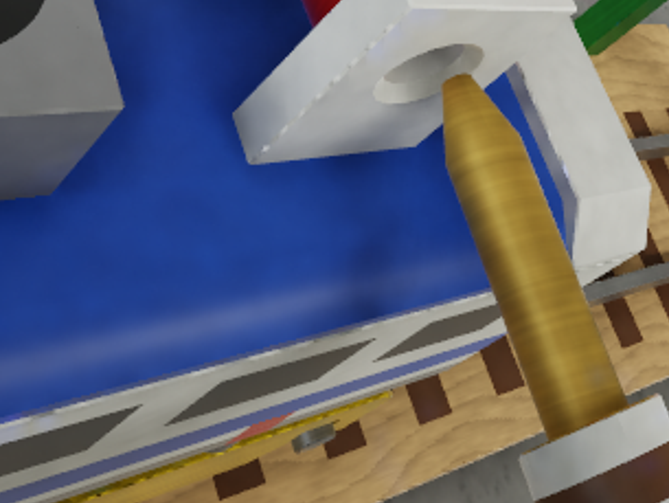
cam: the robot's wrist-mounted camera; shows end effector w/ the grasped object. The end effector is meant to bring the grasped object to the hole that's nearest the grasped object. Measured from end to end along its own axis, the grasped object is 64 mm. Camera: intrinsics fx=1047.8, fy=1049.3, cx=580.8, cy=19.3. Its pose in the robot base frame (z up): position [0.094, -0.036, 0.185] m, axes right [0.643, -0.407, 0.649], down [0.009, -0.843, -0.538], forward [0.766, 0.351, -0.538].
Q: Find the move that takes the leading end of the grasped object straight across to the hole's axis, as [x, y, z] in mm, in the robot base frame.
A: [-4.5, 0.0, 1.3]
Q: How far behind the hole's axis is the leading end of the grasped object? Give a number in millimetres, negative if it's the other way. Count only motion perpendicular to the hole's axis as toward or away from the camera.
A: 4
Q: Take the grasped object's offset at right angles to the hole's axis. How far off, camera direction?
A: 4 mm too far from the camera.
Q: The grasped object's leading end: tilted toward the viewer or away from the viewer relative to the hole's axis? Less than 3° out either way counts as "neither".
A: neither
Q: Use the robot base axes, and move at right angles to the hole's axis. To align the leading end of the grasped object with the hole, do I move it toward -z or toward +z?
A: +z
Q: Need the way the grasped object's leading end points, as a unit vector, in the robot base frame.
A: [0.01, 1.00, 0.03]
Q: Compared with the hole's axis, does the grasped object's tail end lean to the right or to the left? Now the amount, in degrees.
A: Left, 1°
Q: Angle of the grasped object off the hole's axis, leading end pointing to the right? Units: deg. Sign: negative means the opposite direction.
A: 1
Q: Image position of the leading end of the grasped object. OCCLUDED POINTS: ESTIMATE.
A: (456, 80)
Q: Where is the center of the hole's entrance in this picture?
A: (429, 72)
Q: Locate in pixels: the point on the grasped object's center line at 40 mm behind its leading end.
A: (608, 473)
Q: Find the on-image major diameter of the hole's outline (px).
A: 103 px
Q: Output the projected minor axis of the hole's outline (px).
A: 35 px
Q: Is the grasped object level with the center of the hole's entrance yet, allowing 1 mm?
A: Yes
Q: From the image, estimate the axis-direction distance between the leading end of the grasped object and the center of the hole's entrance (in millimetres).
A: 0 mm
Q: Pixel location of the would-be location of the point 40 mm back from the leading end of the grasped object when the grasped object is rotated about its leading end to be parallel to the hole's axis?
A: (612, 471)
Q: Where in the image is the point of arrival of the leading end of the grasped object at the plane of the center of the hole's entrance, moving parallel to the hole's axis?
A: (454, 77)
